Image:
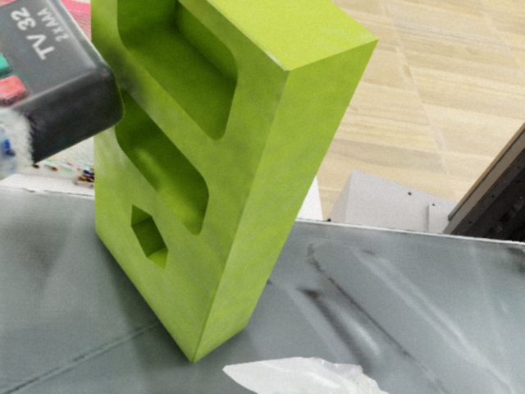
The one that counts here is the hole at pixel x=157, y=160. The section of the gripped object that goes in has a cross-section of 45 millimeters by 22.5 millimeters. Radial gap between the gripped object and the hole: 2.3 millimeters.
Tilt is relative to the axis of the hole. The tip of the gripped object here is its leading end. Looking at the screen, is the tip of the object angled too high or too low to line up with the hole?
Too high
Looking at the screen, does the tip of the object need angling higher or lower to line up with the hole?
Lower
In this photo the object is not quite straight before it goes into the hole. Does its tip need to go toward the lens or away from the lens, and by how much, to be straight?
Away from the lens, 13.4°
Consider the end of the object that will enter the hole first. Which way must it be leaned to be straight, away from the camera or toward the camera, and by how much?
Away from the camera, 13.4°
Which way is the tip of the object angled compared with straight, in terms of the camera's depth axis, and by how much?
Toward the camera, 13.4°
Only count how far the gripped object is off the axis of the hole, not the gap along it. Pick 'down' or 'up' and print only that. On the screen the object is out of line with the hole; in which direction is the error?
up
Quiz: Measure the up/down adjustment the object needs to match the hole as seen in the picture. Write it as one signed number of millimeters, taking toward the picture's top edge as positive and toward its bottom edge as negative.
-36.8 mm
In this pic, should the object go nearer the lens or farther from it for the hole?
Nearer
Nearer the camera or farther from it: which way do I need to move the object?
Nearer the camera.
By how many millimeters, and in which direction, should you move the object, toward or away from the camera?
9.9 mm toward the camera
